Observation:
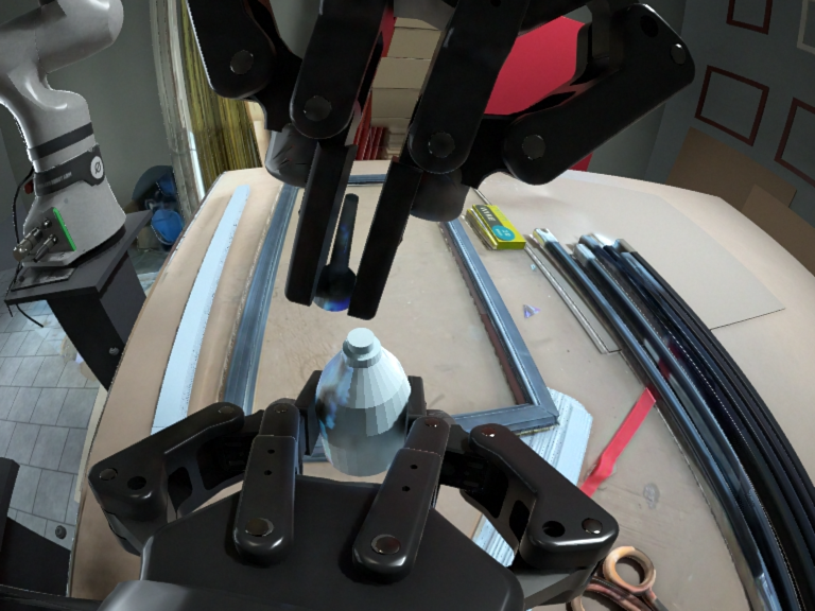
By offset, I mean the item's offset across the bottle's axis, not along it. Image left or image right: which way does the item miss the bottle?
Image left
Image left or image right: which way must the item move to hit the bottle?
Image right
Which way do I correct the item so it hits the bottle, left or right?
right
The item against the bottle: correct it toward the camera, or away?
away
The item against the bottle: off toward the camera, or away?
toward the camera
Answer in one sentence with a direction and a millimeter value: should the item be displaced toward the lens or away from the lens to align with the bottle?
It should be displaced 7 mm away from the lens.
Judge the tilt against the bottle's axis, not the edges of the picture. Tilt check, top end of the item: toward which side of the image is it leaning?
Right
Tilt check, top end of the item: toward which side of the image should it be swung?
Left
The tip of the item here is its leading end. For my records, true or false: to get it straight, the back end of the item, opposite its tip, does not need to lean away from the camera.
False
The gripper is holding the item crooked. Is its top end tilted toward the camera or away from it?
toward
